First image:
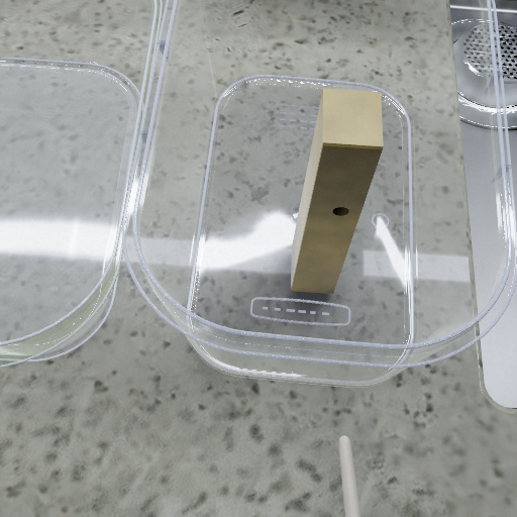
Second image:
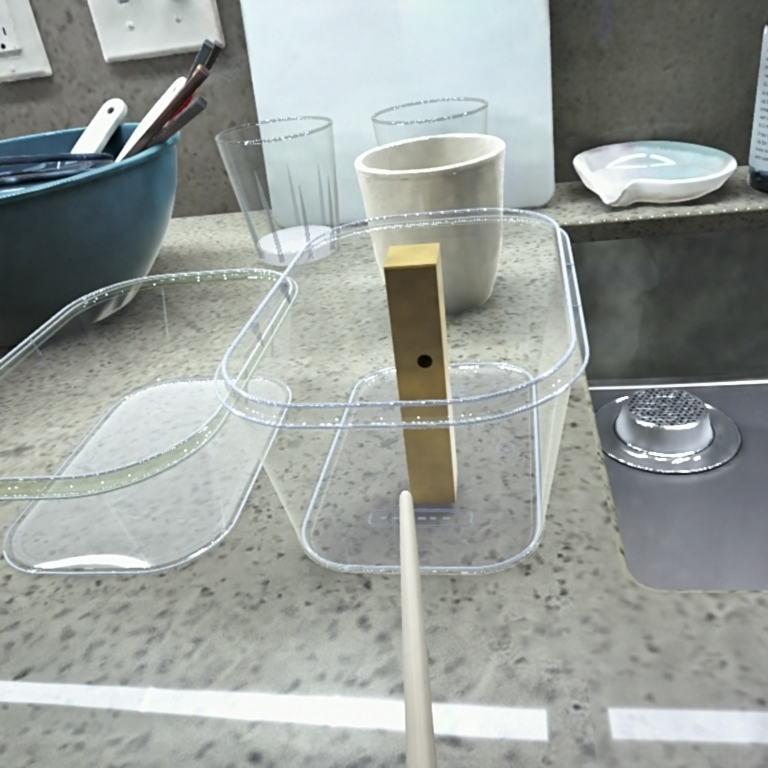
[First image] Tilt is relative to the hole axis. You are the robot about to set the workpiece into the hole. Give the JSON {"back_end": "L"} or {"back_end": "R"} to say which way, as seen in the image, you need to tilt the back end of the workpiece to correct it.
{"back_end": "L"}

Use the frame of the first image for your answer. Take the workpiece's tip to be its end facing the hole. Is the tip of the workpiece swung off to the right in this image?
No.

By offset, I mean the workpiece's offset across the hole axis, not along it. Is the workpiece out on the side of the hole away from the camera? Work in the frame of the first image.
No

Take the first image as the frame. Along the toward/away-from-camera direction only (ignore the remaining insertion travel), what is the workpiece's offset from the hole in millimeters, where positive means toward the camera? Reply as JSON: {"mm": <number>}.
{"mm": 1}

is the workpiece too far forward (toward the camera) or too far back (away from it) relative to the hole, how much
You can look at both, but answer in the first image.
too far forward, 1 mm

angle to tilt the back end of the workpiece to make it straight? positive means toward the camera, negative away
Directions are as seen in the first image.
+6°

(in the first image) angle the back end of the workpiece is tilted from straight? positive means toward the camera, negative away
-6°

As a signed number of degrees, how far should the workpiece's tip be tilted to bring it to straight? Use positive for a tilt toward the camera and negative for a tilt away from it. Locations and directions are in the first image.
-6°
